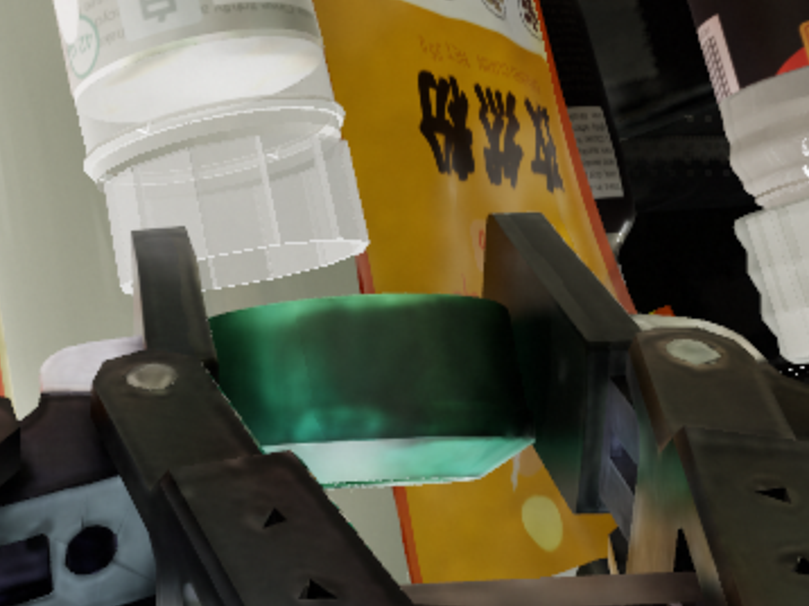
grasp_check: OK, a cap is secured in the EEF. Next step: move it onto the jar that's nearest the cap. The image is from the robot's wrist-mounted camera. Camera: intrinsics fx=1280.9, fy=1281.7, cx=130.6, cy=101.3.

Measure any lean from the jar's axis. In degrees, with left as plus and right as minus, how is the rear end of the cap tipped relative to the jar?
+7°
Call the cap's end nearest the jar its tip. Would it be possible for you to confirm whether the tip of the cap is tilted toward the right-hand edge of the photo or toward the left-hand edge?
It is tilted toward the right-hand edge.
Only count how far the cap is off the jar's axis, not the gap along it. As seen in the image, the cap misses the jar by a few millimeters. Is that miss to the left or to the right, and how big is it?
To the right, 11.6 mm
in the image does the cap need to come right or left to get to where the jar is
left
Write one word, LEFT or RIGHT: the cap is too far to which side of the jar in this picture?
RIGHT
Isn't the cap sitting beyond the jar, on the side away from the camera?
No
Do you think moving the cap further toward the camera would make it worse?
Yes
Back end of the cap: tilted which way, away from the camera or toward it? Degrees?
Toward the camera, 4°
